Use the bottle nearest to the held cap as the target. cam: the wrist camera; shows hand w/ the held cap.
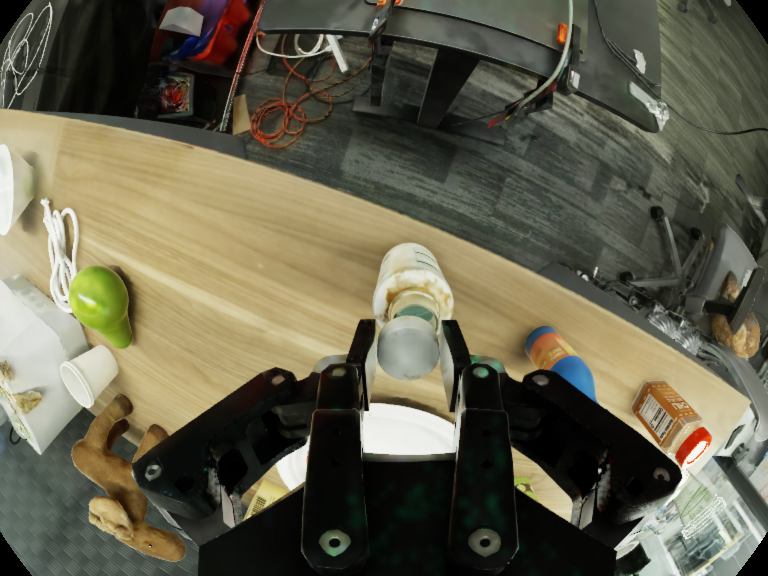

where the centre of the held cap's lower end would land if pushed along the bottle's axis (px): (407, 337)
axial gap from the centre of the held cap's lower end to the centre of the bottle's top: 5 mm
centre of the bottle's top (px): (415, 325)
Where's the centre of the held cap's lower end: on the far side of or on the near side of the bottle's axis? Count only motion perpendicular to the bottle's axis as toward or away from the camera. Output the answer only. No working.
far side
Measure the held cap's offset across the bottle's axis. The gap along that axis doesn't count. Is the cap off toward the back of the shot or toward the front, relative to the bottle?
Toward the back
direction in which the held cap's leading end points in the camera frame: [0.05, -0.32, 0.94]
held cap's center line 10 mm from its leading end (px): (408, 354)
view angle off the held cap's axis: 29.0°
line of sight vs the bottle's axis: 25.8°
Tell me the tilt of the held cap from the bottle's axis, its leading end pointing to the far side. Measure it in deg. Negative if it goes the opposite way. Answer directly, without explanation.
-0.1
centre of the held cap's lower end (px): (407, 342)
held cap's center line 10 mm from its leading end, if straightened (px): (408, 354)
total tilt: 0.3°
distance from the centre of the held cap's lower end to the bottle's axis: 7 mm
